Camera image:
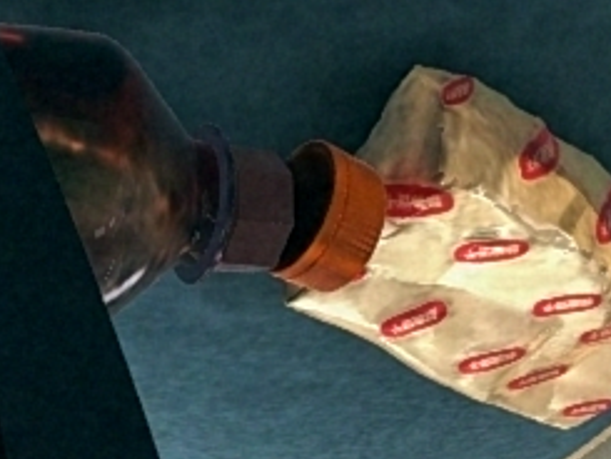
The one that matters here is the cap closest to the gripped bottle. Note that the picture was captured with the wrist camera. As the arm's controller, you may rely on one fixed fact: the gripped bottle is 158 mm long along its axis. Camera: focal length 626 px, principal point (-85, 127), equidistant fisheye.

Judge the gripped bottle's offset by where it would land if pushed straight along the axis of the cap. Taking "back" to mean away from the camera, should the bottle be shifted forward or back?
back

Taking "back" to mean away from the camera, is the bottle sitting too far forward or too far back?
too far forward

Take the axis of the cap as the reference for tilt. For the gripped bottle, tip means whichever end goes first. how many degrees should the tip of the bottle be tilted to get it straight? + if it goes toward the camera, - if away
+2°

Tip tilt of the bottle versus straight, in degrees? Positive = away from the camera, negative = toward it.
+2°

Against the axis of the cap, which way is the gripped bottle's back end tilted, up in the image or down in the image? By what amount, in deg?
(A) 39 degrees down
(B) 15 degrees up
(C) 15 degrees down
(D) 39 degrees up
C

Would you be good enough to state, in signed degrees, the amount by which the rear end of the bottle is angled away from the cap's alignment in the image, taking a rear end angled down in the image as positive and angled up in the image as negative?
+15°

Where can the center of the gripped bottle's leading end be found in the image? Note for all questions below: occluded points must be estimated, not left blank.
(265, 213)

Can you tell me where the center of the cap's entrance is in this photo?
(293, 205)

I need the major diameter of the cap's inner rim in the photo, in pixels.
124

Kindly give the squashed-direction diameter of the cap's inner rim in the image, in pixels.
56

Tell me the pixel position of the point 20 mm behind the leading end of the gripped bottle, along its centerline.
(177, 203)

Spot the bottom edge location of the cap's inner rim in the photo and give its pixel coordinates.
(267, 262)

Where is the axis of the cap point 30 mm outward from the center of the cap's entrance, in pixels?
(177, 153)

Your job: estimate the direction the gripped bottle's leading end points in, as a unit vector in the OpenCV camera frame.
[0.99, 0.13, -0.09]

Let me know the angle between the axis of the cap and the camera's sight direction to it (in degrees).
61

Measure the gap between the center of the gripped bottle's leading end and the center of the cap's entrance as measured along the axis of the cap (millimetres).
8.4

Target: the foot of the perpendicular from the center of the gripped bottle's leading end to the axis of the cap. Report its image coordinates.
(263, 191)

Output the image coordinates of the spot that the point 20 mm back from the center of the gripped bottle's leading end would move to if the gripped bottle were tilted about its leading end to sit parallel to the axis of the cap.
(183, 177)

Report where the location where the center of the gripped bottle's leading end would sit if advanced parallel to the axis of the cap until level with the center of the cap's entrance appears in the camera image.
(296, 227)
